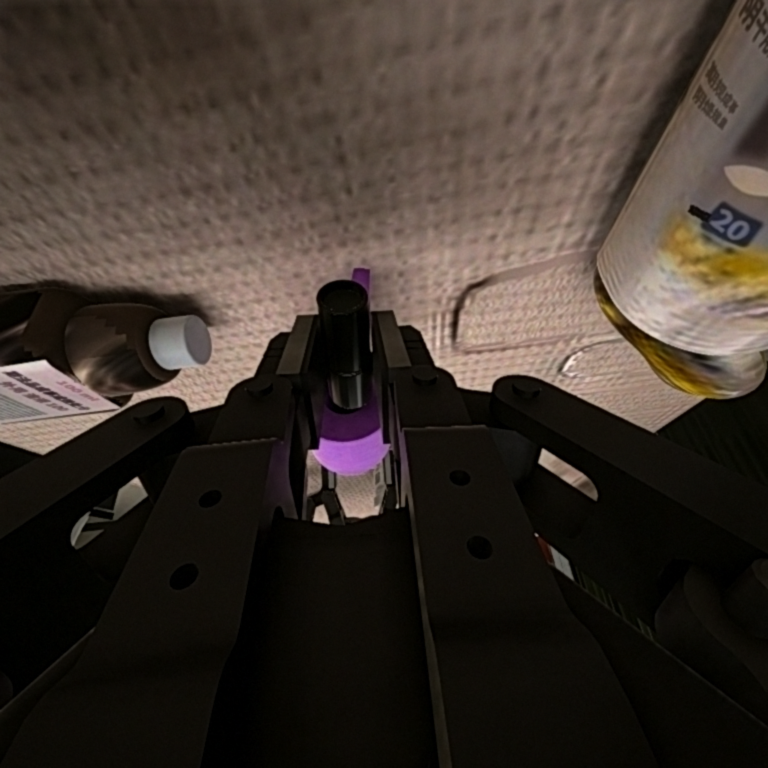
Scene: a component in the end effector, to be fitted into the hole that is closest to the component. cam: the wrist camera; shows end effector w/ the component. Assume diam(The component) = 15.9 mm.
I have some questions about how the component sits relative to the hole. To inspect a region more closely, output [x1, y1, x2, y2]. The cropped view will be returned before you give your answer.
[250, 250, 450, 450]
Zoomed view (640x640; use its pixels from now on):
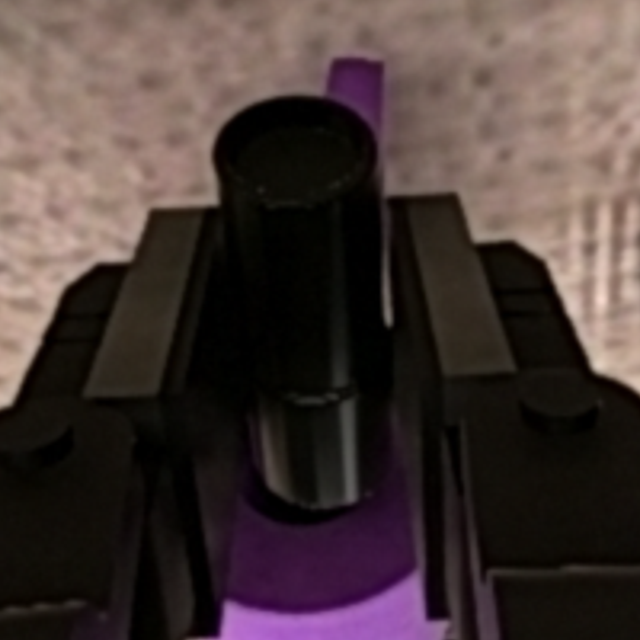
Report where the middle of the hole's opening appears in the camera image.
[304, 458]
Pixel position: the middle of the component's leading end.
[325, 448]
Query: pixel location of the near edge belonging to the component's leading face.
[333, 509]
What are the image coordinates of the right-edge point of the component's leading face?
[395, 440]
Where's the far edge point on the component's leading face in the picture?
[318, 392]
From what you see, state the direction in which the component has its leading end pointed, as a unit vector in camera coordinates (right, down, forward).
[-0.02, 0.58, 0.82]
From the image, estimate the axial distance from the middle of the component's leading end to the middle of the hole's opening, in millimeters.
1.5 mm
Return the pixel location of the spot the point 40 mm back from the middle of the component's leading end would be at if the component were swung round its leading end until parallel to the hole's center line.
[302, 218]
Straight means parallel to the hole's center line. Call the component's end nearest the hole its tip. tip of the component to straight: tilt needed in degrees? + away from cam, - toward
+6°
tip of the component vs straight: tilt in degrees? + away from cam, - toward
-6°
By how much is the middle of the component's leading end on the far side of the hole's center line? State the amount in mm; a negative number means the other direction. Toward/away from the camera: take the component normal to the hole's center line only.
0.1
